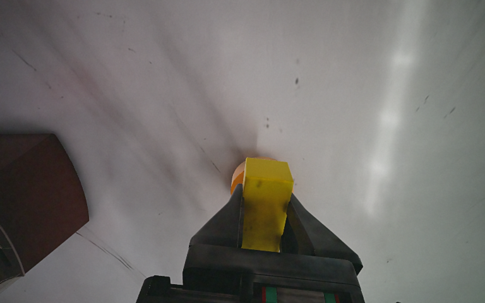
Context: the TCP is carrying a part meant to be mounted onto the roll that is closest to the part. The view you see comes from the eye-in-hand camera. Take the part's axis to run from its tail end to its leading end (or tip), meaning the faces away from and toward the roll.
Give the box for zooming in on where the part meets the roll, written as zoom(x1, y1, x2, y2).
zoom(190, 130, 320, 260)
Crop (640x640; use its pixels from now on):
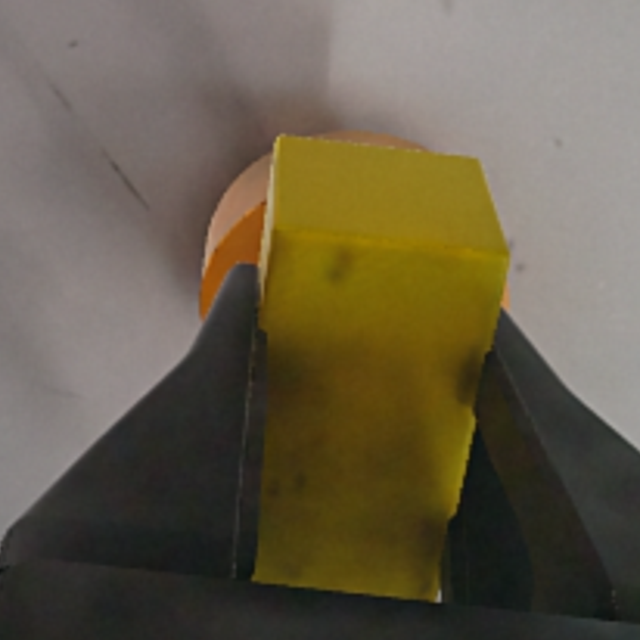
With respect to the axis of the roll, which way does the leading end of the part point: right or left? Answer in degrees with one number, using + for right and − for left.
-1
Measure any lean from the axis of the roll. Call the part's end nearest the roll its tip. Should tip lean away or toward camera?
toward
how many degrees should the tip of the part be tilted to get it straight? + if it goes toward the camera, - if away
+5°
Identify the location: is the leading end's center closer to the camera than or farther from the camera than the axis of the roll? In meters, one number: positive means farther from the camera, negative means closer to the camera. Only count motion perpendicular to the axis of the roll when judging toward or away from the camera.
-0.0098
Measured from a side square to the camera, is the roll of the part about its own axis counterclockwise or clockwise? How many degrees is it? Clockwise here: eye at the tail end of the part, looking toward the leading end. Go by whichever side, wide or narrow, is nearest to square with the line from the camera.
12° clockwise
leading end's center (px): (350, 315)
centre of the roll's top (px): (353, 311)
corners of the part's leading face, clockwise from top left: (275, 131), (481, 155), (417, 479), (233, 459)
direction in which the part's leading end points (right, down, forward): [0.03, -0.38, 0.92]
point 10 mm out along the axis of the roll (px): (355, 349)
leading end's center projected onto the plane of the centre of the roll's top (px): (348, 262)
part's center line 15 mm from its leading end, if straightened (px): (353, 379)
